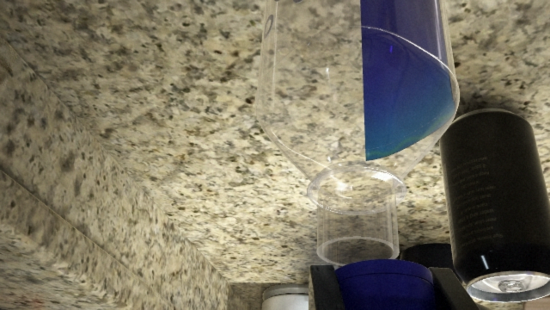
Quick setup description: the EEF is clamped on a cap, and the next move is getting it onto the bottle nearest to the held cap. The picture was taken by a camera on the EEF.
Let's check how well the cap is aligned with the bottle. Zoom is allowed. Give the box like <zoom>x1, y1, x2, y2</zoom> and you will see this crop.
<zoom>300, 120, 490, 310</zoom>
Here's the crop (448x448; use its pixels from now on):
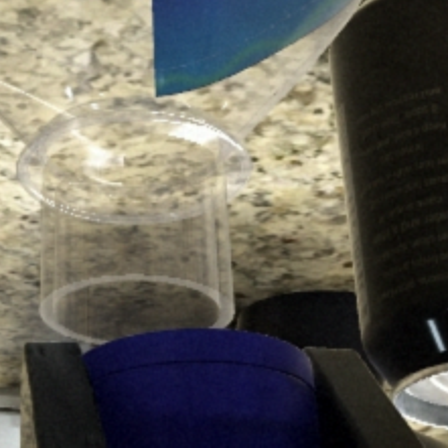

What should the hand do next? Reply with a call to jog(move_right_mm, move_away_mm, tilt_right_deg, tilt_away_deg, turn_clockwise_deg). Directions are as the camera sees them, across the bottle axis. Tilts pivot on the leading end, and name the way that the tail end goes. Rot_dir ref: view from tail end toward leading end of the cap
jog(-6.4, 1.8, -2, 0, 0)
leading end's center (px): (188, 371)
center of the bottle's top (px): (136, 313)
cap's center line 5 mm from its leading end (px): (191, 410)
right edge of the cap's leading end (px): (311, 368)
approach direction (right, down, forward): [0.06, -0.85, 0.53]
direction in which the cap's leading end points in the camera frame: [0.03, -0.85, 0.53]
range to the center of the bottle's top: 17.3 cm
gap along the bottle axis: 8.5 mm
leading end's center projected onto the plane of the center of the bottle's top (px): (185, 307)
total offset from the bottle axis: 6.7 mm
